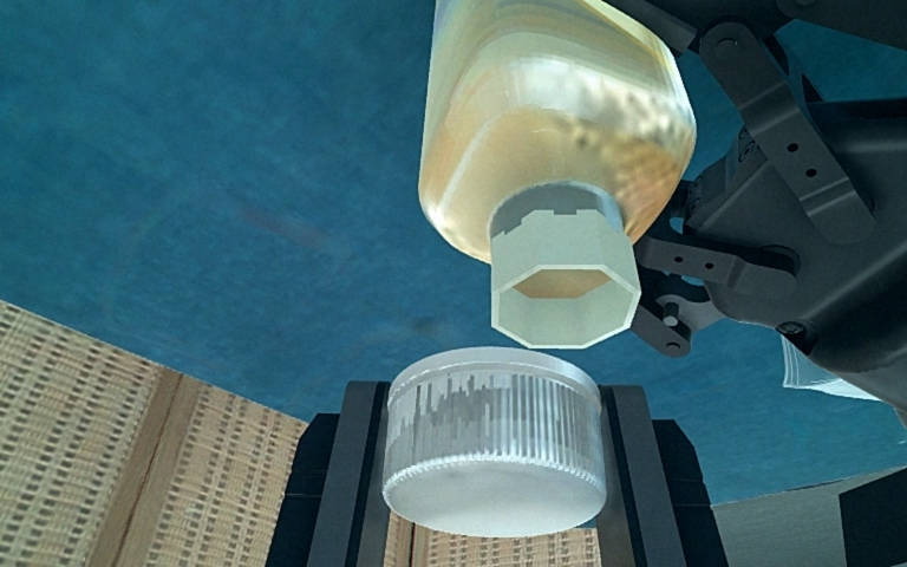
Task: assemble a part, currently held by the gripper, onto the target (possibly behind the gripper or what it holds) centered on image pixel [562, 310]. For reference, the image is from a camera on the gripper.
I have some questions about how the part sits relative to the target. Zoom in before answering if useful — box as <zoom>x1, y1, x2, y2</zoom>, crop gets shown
<zoom>260, 127, 700, 567</zoom>
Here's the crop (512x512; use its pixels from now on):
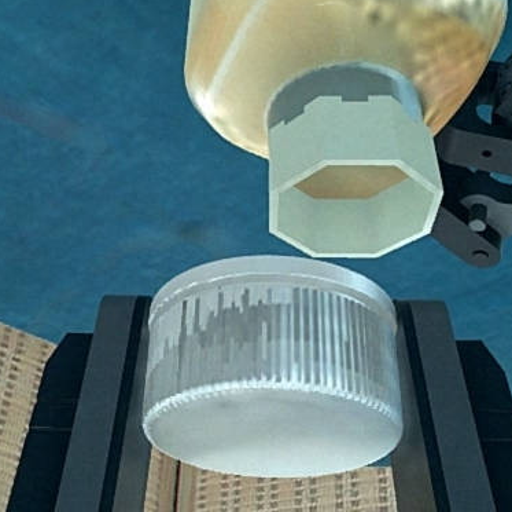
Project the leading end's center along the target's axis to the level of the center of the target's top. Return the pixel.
(270, 197)
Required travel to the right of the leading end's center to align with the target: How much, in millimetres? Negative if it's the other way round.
13.8
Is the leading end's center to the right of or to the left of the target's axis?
left
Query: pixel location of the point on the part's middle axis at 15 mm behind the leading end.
(270, 419)
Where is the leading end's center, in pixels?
(271, 320)
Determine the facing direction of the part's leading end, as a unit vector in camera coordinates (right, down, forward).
[0.04, -0.78, 0.63]
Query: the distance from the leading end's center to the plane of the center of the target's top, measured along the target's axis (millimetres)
23.2 mm
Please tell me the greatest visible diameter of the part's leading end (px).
246 px
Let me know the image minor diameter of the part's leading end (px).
117 px
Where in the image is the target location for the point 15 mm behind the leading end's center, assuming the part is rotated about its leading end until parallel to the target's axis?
(271, 419)
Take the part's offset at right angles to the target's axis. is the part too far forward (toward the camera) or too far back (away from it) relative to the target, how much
too far forward, 5.7 mm
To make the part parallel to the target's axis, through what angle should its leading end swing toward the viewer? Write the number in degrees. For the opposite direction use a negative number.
1
